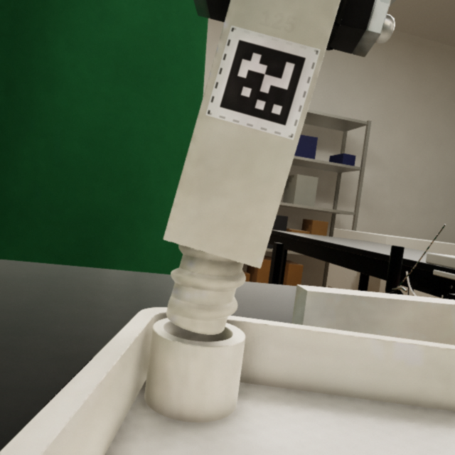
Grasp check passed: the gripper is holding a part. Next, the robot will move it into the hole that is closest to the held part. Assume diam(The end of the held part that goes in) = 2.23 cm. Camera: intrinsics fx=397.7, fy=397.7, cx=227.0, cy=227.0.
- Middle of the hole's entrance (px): [198, 329]
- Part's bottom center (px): [194, 323]
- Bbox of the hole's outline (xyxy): [164, 319, 232, 341]
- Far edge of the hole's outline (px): [199, 319]
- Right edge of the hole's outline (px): [232, 333]
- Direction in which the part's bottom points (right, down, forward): [-0.28, 0.96, 0.06]
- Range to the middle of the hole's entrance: 14.5 cm
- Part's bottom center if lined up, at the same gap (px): [199, 317]
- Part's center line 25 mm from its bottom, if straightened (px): [203, 249]
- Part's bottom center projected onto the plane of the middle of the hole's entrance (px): [193, 335]
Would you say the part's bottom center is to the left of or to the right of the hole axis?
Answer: Left
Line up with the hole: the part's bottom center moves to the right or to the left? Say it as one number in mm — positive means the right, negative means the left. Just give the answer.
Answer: +2
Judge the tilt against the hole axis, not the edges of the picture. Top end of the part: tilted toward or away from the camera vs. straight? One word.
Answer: toward
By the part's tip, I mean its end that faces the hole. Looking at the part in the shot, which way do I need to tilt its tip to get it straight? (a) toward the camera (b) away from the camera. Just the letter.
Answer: a
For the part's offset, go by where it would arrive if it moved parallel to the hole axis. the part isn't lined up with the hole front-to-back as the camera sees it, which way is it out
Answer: forward, toward the camera
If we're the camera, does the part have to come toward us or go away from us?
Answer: away from us
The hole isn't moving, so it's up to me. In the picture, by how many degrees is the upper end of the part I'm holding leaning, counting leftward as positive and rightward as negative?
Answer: -9°
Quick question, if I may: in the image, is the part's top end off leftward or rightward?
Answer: It is off 9° rightward.
